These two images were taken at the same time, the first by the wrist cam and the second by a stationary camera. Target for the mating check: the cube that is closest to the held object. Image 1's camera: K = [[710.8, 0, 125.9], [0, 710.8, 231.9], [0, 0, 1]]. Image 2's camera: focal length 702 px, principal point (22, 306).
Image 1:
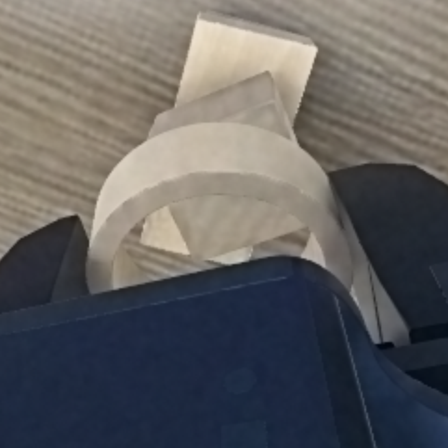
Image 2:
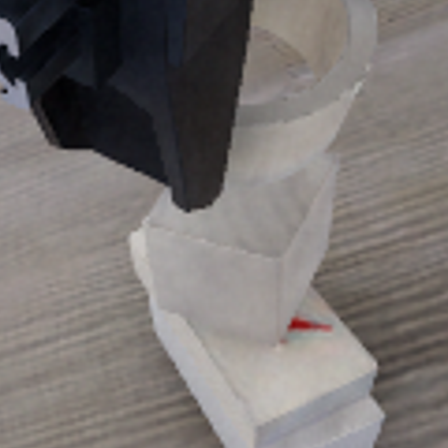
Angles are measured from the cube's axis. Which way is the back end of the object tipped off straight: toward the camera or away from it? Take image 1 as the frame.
The back end is tipped away from the camera.

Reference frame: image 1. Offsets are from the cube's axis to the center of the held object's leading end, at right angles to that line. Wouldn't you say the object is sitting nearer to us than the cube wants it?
Yes

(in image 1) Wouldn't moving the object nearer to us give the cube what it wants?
No

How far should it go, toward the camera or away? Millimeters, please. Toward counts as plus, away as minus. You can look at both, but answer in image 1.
-2 mm

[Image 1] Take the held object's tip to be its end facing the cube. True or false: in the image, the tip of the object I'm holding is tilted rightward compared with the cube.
False

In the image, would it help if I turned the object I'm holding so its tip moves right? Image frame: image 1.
Yes

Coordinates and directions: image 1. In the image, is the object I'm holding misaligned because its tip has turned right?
No

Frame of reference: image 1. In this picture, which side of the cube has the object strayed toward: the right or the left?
It has strayed toward the left.

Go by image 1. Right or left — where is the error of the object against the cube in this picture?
Left
